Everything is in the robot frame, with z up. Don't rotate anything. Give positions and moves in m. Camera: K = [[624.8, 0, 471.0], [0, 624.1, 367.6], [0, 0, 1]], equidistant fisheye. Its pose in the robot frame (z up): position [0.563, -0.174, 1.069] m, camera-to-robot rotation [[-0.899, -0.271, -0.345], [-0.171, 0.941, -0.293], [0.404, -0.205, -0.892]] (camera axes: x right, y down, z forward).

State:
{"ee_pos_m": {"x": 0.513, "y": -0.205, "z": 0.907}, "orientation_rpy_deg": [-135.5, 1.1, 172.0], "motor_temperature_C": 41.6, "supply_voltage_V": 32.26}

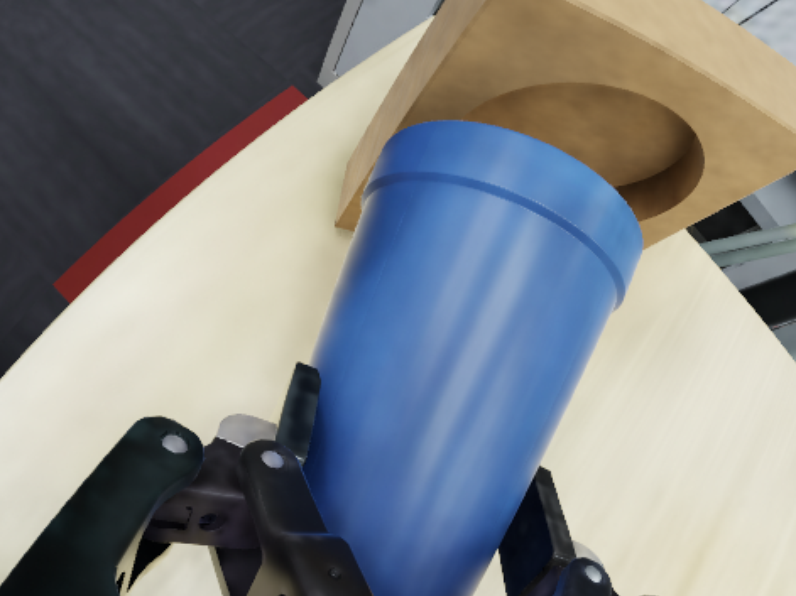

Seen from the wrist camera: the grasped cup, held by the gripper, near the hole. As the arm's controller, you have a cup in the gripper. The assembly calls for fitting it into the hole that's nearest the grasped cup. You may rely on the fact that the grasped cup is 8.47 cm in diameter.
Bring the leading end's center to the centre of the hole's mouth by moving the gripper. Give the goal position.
{"x": 0.494, "y": -0.229, "z": 0.911}
